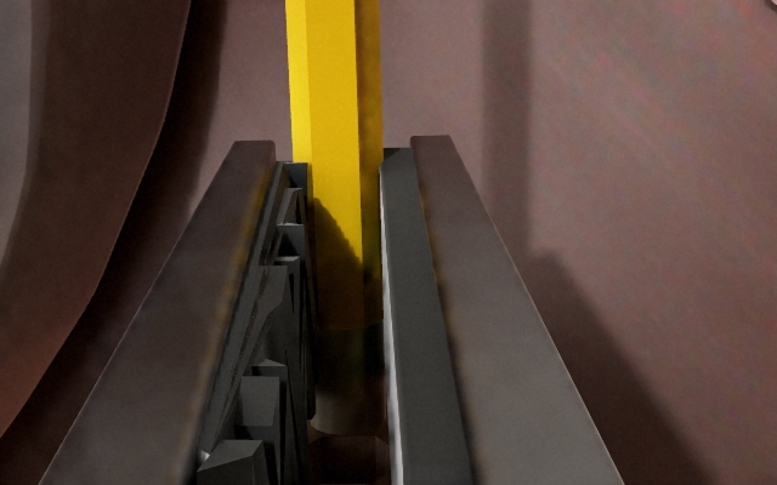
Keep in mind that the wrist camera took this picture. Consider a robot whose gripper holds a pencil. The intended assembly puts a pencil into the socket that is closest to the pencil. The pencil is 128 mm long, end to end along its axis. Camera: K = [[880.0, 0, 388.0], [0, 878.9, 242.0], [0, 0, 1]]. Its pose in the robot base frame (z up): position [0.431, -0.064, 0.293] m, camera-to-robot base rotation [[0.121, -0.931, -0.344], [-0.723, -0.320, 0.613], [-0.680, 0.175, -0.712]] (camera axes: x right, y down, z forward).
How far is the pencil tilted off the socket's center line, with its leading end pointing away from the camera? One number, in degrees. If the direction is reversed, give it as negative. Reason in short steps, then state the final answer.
If it were straight, the pencil would be seen about 66° from end-on
It's seen about 67° from end-on
Its rear end leans 67 - 66 = 1° away from the camera, so its leading end points toward the camera
So: -1

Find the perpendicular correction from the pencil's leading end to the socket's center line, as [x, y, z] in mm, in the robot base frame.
[0.5, -2.7, 3.2]

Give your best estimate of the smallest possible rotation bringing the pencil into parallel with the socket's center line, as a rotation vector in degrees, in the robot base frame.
[0, 0, -1]

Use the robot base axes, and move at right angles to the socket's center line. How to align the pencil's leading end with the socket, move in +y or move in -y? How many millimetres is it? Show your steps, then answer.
Move right ≈ -0.4 mm, along [0.13, -0.68, -0.72]
Move away from the camera ≈ -4.2 mm, along [-0.14, 0.71, -0.69]
y: -0.4 × -0.68 + -4.2 × 0.71 = -2.7 mm
So: 2.7 mm -y

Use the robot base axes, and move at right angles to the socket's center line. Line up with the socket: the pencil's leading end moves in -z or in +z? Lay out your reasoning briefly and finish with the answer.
Move right ≈ -0.4 mm, along [0.13, -0.68, -0.72]
Move away from the camera ≈ -4.2 mm, along [-0.14, 0.71, -0.69]
z: -0.4 × -0.72 + -4.2 × -0.69 = 3.2 mm
So: +z

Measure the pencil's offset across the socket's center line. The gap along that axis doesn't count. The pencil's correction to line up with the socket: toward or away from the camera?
Toward

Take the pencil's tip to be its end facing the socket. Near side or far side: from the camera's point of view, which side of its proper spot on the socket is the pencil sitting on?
Far side

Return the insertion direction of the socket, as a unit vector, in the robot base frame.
[-0.98, -0.19, 0.00]

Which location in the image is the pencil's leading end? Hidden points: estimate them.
[348, 418]

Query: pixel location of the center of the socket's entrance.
[345, 458]

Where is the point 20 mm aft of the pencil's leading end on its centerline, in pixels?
[340, 211]

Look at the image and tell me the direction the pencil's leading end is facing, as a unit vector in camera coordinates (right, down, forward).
[0.03, 0.98, 0.21]

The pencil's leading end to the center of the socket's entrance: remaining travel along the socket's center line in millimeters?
2.0 mm

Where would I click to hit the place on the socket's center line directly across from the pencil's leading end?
[344, 438]

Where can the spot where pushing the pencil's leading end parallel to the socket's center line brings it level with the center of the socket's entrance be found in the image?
[348, 438]

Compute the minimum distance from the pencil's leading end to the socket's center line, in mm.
4.2
